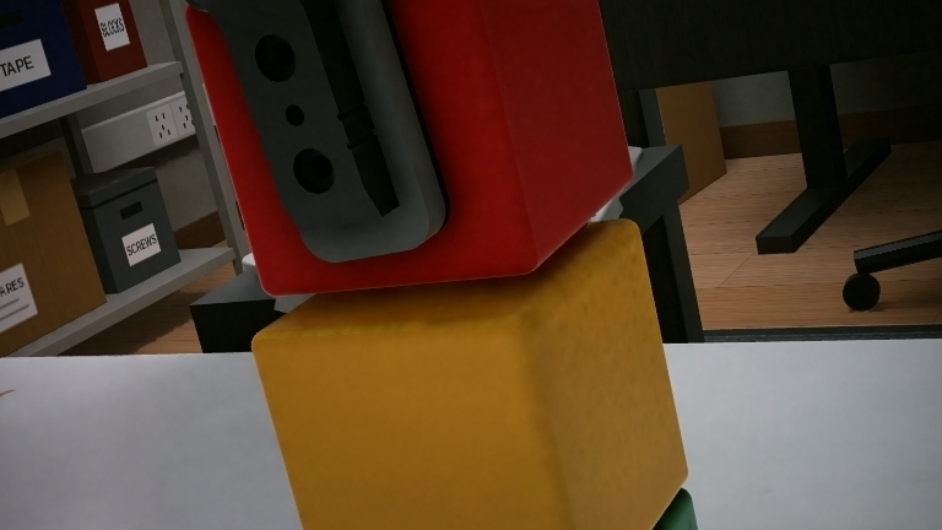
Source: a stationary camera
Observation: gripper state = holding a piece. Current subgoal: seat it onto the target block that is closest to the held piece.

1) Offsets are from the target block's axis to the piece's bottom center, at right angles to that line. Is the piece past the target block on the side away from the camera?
Yes
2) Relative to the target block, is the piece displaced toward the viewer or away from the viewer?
Away from the viewer
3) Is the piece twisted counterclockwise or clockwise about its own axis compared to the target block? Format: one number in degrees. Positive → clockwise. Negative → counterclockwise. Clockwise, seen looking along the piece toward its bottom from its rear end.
-2
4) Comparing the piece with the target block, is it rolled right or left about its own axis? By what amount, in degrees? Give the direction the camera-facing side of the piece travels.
Right, 2°
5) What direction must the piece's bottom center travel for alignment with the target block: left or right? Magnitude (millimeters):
Left, 2.5 mm
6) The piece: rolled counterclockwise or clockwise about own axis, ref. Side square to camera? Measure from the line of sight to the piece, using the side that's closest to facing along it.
Clockwise
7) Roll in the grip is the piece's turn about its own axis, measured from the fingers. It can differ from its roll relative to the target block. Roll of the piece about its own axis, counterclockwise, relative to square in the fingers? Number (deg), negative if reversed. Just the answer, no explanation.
2
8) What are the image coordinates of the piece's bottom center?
(456, 240)
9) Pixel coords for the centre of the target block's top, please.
(448, 272)
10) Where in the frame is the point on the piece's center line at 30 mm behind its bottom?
(412, 59)
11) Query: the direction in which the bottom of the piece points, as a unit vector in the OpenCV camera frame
[0.23, 0.94, 0.26]
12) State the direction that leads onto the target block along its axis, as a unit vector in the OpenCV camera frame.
[0.22, 0.94, 0.26]
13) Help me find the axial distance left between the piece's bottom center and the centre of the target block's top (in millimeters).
2.2 mm
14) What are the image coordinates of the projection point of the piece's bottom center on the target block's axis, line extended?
(444, 259)
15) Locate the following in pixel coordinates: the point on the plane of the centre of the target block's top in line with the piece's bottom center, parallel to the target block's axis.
(459, 253)
